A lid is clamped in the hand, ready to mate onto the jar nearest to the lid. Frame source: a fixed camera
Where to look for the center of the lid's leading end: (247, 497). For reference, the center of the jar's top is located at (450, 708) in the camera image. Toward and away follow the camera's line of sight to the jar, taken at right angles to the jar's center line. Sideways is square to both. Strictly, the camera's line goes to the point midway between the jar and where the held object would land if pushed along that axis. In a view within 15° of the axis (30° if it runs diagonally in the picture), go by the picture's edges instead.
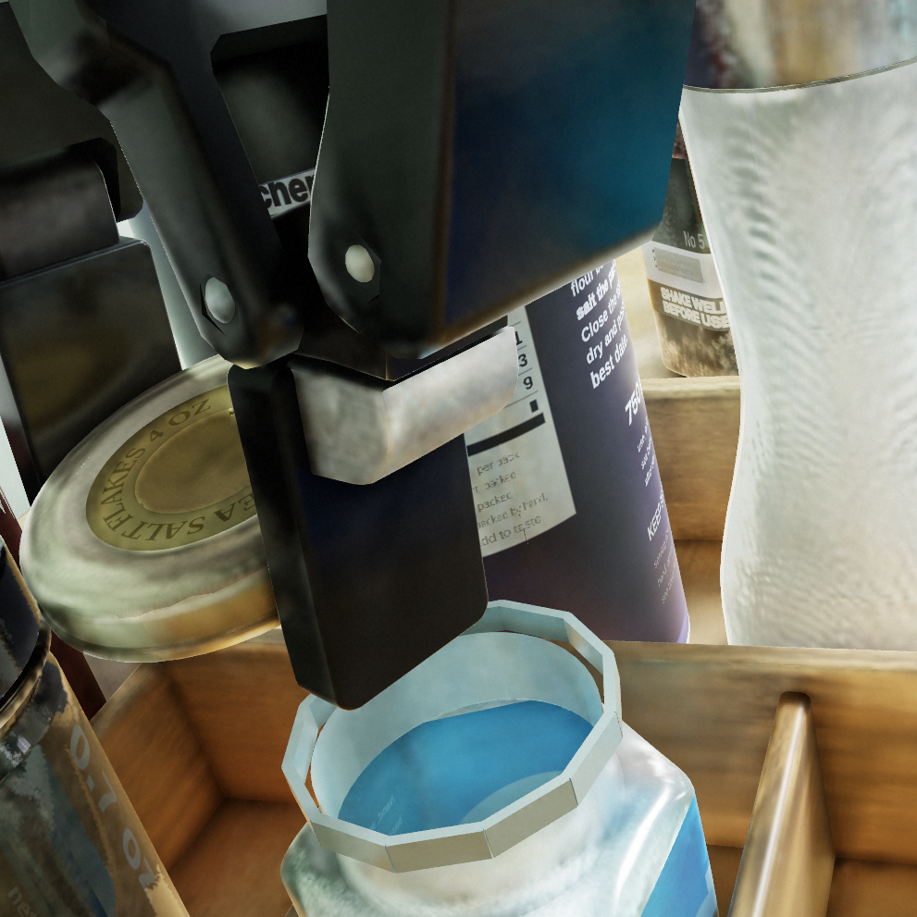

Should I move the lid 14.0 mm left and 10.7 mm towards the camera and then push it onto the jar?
Not yet. That move goes the wrong way. Tilt the lid's back end 7° right and 6° away from the camera, pivoting on its bottom. Shift the lid 14.0 mm right and 10.7 mm towards the camera. Then guide it straight on.
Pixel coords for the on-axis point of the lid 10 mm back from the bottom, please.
(208, 432)
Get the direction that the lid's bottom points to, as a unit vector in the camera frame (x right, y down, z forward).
[0.28, 0.78, 0.56]
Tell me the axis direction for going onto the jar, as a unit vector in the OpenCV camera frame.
[0.20, 0.87, 0.46]
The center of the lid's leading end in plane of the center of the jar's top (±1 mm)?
no
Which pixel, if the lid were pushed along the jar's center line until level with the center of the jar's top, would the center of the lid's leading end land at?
(327, 702)
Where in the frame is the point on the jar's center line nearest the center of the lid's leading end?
(379, 495)
